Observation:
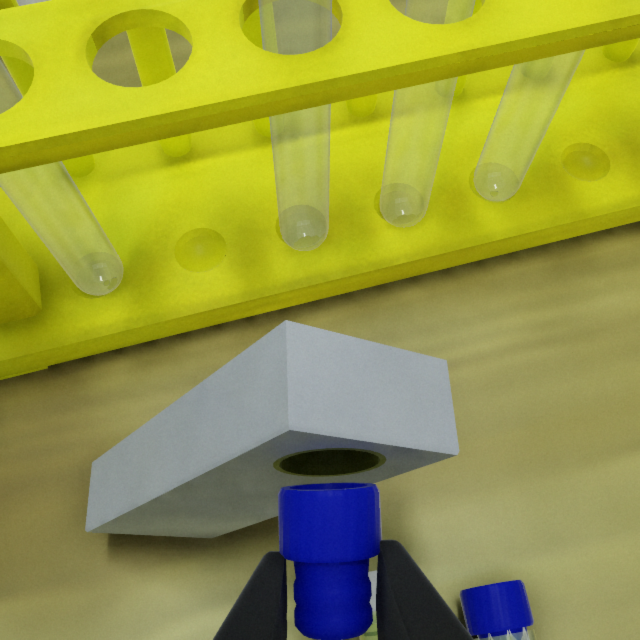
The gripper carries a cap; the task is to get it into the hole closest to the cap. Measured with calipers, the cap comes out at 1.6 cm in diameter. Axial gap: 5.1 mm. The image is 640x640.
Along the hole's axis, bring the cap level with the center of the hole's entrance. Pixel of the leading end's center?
x=326, y=454
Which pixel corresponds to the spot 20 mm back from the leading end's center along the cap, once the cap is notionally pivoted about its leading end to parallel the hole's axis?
x=335, y=625
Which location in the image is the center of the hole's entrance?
x=329, y=463
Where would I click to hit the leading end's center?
x=328, y=486
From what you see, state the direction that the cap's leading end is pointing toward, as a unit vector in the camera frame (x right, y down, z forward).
[-0.04, -0.99, 0.17]
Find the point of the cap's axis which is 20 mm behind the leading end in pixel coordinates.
x=333, y=620
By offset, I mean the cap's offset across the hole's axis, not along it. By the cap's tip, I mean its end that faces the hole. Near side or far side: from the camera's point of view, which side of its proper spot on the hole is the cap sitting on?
Near side
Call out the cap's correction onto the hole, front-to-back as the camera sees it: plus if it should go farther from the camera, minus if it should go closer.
+5.7 mm
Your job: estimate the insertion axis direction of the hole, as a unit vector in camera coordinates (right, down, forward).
[-0.05, -0.90, 0.44]
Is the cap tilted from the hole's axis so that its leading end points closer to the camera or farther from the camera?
Closer
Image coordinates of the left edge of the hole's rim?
x=279, y=466
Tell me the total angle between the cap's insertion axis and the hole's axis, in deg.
16°
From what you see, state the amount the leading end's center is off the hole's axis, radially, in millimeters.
5.7 mm
